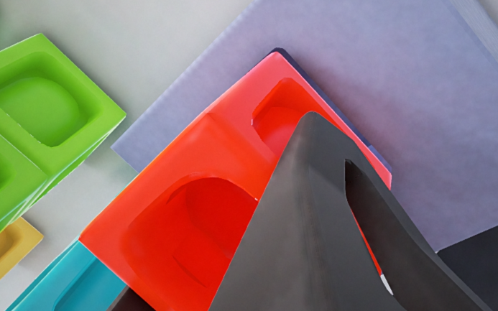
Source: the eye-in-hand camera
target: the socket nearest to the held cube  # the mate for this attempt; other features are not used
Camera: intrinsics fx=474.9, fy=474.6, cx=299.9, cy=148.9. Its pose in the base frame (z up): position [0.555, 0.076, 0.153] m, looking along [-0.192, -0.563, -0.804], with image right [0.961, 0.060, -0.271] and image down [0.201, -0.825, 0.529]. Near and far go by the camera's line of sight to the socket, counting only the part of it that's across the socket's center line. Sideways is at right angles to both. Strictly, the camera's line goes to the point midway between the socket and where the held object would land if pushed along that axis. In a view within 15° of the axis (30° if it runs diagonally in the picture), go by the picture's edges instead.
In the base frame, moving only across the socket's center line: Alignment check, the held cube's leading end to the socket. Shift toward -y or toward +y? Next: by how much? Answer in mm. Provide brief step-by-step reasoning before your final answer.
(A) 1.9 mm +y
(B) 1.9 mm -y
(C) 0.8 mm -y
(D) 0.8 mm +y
Move to the right ≈ -0.7 mm, along [0.93, -0.37, 0.00]
Move further from the camera ≈ 2.3 mm, along [-0.37, -0.93, 0.00]
y: -0.7 × -0.37 + 2.3 × -0.93 = -1.9 mm
Answer: B
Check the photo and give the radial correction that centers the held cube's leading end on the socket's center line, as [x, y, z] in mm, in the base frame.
[-1.5, -1.9, 0.0]
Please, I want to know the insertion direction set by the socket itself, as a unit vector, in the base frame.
[0.00, 0.00, -1.00]
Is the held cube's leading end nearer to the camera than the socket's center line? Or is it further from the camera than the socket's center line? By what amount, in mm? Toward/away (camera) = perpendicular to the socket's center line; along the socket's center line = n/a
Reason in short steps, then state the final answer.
Leading end at (278, 161), socket at (281, 152)
Gap along the axis ≈ 7.1 mm
Pushed straight in, it lands at (286, 147)
Its miss has a component of 6.5 px nearer to the camera
Scale that way ≈ 2.79 px/mm
Offset = 6.5 / 2.79 = 2.3 mm
Answer: nearer, 2.3 mm
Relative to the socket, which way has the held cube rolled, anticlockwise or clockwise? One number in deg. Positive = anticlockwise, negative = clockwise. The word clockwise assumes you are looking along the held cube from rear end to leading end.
2
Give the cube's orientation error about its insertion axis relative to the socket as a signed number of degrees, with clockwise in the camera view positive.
-2°
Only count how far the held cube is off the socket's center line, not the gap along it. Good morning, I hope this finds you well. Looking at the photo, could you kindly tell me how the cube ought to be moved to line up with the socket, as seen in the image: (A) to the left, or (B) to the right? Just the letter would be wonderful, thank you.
A
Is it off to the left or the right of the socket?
right
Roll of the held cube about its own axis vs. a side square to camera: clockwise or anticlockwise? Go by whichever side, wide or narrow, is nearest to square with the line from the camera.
clockwise
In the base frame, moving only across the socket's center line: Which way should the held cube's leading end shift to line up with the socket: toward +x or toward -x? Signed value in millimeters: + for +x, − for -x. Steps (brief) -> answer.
Move to the right ≈ -0.7 mm, along [0.93, -0.37, 0.00]
Move further from the camera ≈ 2.3 mm, along [-0.37, -0.93, 0.00]
x: -0.7 × 0.93 + 2.3 × -0.37 = -1.5 mm
Answer: -1.5
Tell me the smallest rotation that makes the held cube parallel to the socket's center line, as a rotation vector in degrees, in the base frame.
[8, -2, 0]
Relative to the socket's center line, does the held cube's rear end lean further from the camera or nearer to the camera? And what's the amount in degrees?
nearer, 8°
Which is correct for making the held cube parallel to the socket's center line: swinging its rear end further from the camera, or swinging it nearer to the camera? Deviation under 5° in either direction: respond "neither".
further
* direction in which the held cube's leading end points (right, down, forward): [0.22, -0.42, 0.88]
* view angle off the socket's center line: 38°
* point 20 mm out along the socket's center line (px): (256, 194)
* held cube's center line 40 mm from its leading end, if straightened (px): (217, 270)
